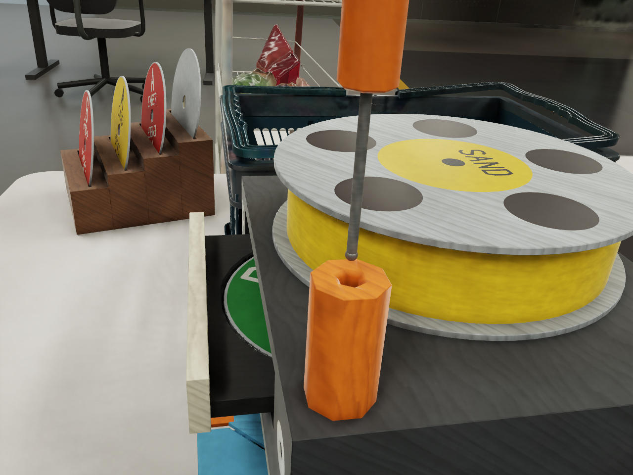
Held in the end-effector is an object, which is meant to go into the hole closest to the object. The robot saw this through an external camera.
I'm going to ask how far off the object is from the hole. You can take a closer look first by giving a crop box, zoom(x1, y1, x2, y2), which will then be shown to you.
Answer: zoom(260, 160, 440, 340)
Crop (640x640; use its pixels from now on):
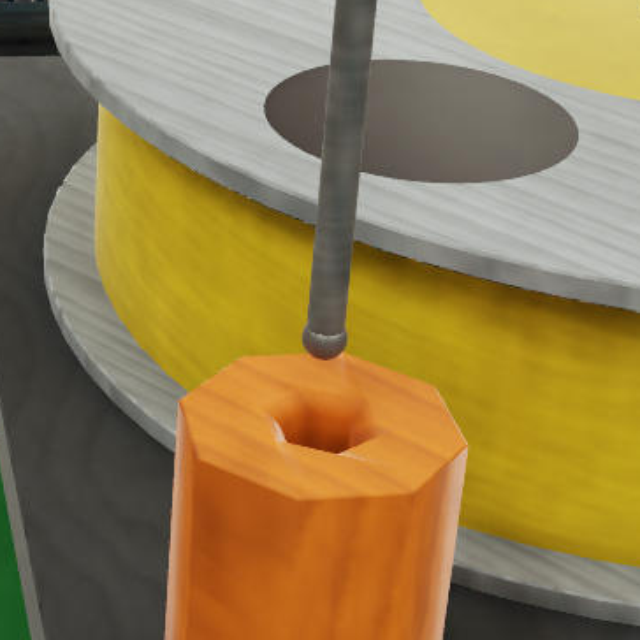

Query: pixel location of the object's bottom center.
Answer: (323, 357)

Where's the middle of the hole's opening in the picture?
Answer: (322, 420)

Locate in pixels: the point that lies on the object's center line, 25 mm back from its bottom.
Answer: (350, 59)

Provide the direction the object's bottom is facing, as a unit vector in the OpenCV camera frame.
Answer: [-0.05, 0.89, 0.46]

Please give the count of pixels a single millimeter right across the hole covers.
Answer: 12.4

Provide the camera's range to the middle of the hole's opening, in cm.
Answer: 16.4 cm

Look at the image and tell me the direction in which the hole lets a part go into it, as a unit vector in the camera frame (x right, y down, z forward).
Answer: [-0.05, 0.89, 0.46]

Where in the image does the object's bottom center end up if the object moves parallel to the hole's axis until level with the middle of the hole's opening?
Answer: (316, 429)

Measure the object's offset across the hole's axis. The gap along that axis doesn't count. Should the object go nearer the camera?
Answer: No

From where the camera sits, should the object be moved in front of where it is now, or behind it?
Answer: behind
